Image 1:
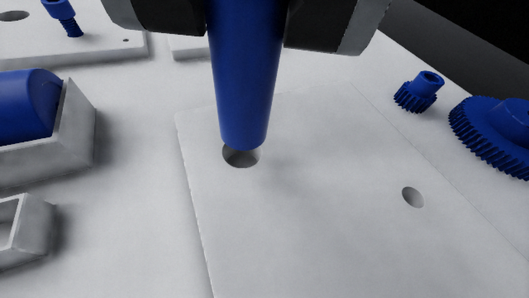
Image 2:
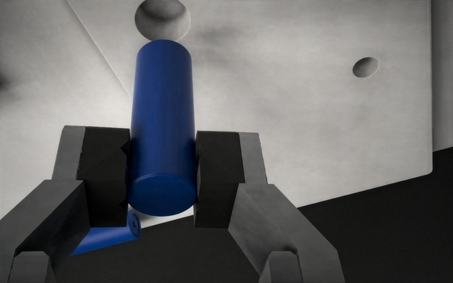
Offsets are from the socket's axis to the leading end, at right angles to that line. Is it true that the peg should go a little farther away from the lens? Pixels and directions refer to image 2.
No
